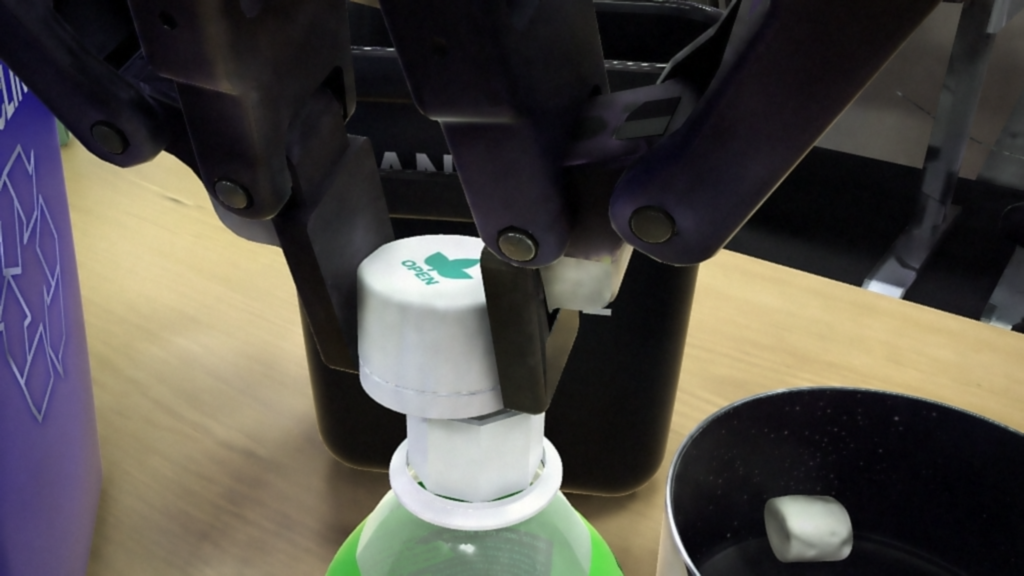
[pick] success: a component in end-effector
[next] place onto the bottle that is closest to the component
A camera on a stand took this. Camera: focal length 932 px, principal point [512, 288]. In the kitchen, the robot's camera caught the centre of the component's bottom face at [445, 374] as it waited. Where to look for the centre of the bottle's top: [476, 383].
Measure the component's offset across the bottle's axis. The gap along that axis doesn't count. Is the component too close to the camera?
Yes.
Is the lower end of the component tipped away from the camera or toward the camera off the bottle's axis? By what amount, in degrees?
toward, 3°
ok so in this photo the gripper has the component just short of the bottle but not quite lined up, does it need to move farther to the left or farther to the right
farther to the right
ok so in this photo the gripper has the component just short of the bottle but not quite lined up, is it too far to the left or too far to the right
too far to the left
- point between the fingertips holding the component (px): [453, 349]
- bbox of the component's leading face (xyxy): [360, 334, 530, 421]
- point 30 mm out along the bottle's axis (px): [476, 230]
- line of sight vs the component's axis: 60°
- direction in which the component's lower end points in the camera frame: [-0.04, 0.91, 0.42]
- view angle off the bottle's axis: 56°
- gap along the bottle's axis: 3 mm
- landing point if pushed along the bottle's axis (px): [445, 387]
